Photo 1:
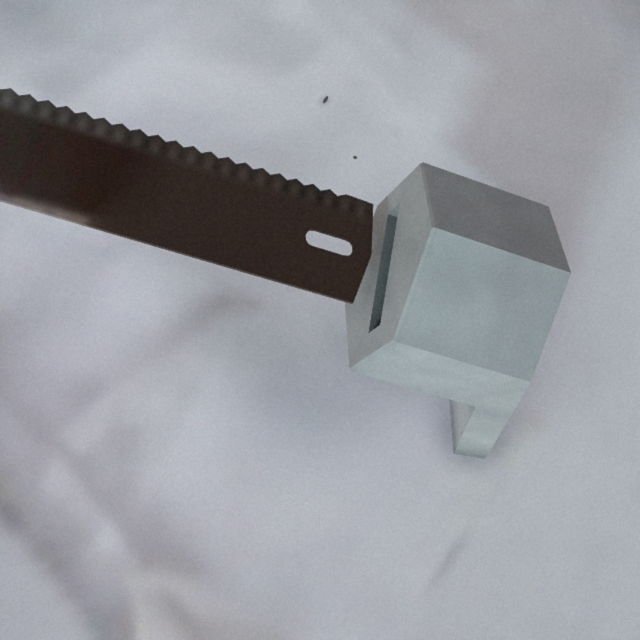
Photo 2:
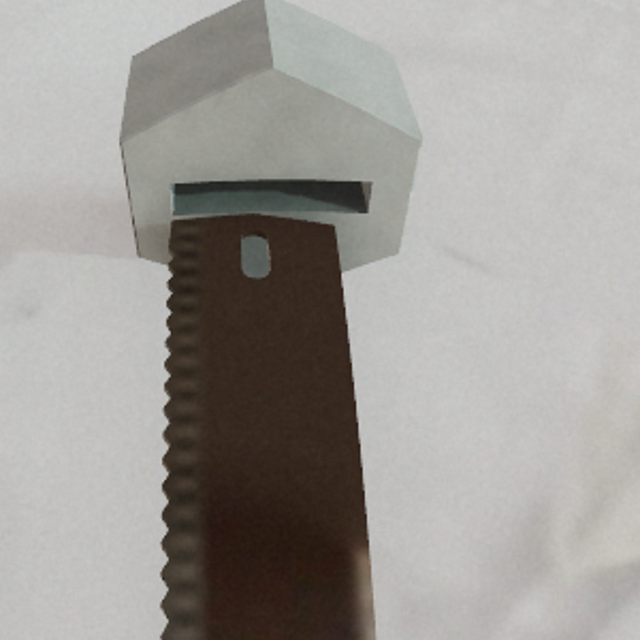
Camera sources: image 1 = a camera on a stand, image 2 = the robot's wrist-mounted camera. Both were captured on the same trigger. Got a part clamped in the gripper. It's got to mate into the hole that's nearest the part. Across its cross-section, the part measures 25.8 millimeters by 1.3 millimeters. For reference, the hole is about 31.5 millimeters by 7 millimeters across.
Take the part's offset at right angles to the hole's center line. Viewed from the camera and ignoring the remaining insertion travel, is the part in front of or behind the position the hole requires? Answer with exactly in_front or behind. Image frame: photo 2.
behind

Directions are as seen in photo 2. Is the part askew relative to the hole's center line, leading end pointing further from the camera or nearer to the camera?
nearer

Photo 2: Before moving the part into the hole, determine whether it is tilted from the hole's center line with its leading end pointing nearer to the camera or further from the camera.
nearer

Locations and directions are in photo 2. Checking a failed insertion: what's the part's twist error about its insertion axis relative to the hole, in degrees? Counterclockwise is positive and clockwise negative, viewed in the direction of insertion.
-4.0°
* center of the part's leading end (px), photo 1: (370, 255)
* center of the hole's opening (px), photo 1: (384, 267)
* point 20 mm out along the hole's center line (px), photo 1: (305, 242)
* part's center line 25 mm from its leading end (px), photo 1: (270, 225)
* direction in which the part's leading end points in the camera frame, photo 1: [0.94, 0.27, 0.22]
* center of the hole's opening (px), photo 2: (271, 196)
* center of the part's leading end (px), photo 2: (253, 216)
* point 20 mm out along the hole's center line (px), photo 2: (277, 268)
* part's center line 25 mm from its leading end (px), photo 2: (257, 319)
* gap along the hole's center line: 3 mm
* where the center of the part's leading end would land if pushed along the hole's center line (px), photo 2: (252, 206)
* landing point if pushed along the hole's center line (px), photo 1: (382, 259)
